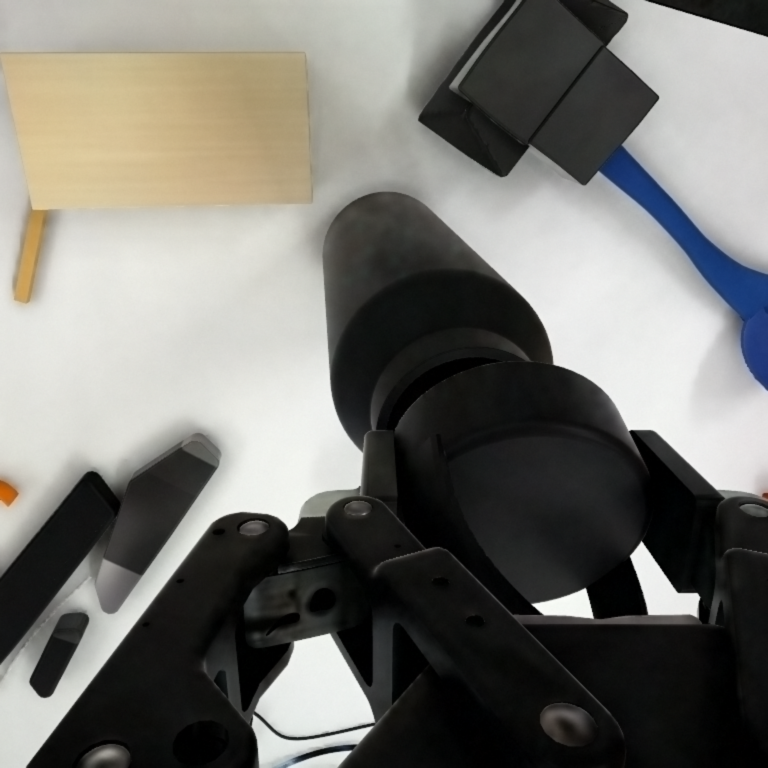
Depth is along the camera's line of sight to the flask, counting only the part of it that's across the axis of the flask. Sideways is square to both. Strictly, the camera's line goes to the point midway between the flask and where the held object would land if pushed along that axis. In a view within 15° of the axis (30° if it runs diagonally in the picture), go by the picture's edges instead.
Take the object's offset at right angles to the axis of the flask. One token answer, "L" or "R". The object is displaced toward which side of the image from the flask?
R
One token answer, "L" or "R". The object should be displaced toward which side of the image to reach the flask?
L
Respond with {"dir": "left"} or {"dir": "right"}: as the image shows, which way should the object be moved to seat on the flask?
{"dir": "left"}
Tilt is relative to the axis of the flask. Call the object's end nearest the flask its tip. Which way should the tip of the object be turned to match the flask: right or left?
Left
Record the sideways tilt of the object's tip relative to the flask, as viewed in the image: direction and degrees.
Right, 10°
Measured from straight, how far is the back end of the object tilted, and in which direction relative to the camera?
9°, away from the camera
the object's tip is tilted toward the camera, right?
yes
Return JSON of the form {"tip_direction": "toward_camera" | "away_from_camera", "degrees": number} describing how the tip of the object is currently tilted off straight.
{"tip_direction": "toward_camera", "degrees": 9}
